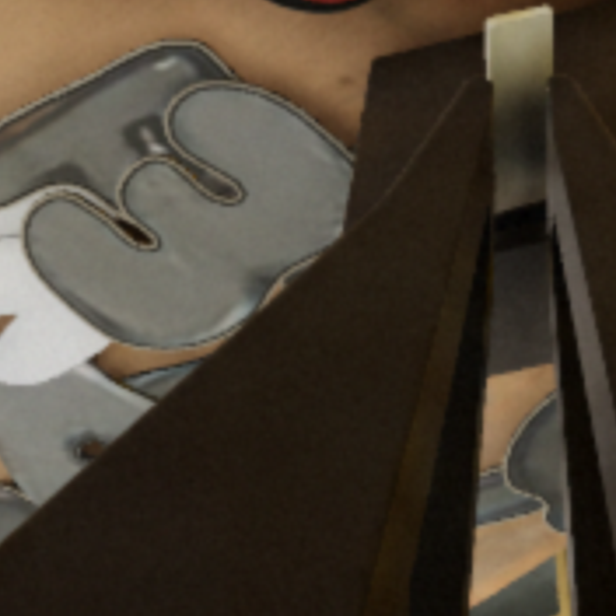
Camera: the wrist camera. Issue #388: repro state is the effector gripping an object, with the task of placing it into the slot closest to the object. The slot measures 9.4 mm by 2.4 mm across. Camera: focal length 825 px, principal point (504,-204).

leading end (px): (521,202)
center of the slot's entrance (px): (520,218)
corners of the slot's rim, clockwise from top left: (486,219), (553,203), (555,218), (486,234)
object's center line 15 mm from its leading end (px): (519,112)
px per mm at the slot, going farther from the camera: 5.9
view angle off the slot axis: 45°
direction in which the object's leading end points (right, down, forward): [0.02, 0.93, 0.35]
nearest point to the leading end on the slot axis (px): (515,204)
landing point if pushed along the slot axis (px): (525,216)

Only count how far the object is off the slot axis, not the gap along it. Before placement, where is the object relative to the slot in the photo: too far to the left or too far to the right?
It's too far to the right.

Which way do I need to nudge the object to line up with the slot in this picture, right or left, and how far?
Left, 0.8 mm

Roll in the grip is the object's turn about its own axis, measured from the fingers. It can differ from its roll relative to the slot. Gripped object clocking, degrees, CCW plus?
+17°

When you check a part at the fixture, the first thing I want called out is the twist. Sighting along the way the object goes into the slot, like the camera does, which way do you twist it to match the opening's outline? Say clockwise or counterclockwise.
clockwise

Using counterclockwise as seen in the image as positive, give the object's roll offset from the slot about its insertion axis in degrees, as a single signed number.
13

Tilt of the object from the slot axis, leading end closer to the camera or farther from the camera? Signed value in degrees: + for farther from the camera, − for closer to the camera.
4

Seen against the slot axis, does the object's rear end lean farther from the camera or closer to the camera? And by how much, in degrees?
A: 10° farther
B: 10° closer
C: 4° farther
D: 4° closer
D

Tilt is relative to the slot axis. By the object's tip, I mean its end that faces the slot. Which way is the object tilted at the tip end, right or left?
Left

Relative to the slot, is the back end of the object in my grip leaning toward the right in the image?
Yes
